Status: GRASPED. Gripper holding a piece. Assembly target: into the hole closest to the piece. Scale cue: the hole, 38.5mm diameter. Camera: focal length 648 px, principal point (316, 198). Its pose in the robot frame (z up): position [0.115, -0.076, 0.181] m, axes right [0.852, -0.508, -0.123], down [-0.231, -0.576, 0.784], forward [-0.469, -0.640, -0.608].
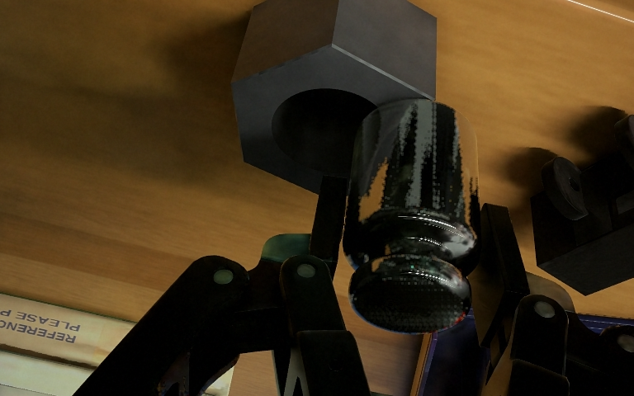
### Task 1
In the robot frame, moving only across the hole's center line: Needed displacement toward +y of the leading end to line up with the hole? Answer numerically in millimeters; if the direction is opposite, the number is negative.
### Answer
13.3
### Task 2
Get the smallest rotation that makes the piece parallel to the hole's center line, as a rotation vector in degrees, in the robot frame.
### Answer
[1, -1, 0]
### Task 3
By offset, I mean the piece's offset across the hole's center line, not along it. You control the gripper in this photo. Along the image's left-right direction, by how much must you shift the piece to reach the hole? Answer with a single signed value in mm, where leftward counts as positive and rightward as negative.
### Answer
+26.6 mm
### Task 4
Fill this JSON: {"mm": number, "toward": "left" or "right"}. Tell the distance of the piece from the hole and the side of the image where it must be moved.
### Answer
{"mm": 26.6, "toward": "left"}
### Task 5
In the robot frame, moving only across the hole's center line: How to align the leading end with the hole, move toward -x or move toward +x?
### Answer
-x
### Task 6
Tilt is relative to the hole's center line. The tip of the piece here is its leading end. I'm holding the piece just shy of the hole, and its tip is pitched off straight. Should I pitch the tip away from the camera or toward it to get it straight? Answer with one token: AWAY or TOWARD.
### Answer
TOWARD
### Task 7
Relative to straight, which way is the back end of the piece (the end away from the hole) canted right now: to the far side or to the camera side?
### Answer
Camera side
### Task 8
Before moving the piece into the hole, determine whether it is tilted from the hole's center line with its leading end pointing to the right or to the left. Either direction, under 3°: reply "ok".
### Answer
ok
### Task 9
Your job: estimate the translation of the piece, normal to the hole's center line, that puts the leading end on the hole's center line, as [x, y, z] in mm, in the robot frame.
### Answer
[-23.0, 13.3, 0.0]
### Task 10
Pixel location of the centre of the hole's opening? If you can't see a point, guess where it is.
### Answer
(331, 133)
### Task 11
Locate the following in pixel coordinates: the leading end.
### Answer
(415, 141)
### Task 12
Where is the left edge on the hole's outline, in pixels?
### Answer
(271, 128)
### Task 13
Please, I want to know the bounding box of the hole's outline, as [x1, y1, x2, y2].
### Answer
[271, 88, 392, 173]
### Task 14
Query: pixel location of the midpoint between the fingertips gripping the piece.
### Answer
(408, 210)
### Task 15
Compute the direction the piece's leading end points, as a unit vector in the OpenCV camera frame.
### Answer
[0.12, -0.77, 0.63]
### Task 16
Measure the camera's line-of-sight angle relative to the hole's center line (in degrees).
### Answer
47°
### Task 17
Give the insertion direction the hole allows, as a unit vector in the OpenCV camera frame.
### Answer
[0.12, -0.78, 0.61]
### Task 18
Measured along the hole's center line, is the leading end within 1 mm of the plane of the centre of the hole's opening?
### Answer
yes
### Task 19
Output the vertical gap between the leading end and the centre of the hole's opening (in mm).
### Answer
0.6 mm
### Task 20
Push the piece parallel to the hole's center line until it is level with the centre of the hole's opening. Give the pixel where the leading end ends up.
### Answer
(415, 140)
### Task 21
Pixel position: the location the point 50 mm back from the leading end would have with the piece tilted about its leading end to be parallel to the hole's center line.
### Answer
(409, 278)
